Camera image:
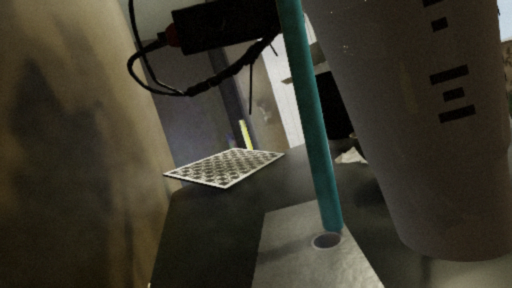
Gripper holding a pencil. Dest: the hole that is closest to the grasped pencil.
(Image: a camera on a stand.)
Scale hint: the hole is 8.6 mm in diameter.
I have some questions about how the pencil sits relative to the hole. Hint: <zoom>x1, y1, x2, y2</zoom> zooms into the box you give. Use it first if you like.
<zoom>260, 138, 410, 288</zoom>
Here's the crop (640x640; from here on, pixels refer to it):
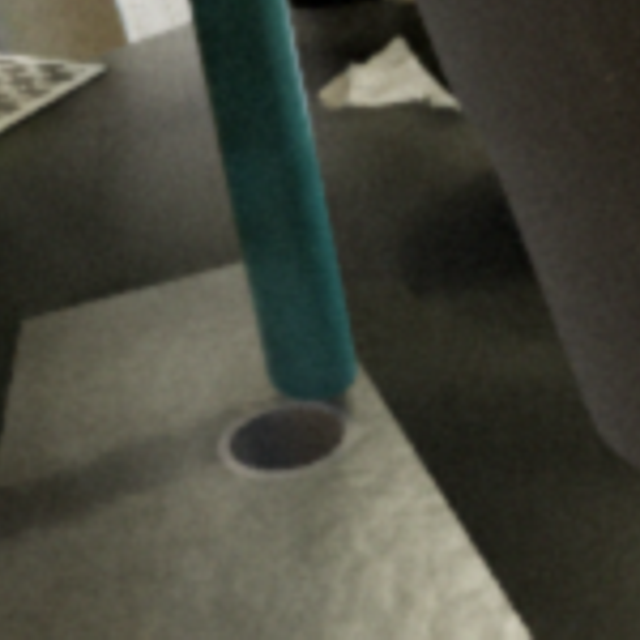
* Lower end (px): (313, 383)
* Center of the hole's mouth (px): (285, 437)
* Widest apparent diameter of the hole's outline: 117 px
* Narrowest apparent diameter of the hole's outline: 61 px
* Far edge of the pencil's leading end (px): (306, 361)
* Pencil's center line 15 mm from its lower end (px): (277, 205)
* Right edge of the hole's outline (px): (343, 425)
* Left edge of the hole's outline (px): (229, 449)
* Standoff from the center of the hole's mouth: 1.3 mm
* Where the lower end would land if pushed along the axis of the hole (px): (318, 399)
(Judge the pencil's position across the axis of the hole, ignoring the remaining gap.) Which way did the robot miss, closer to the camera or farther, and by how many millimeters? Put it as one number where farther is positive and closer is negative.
+4.6 mm
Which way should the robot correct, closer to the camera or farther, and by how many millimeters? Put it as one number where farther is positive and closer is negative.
-4.6 mm
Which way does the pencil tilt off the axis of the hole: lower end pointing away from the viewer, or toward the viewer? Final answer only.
Away
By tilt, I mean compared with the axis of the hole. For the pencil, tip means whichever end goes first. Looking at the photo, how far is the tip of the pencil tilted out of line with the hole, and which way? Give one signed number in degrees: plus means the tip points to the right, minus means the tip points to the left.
-5°
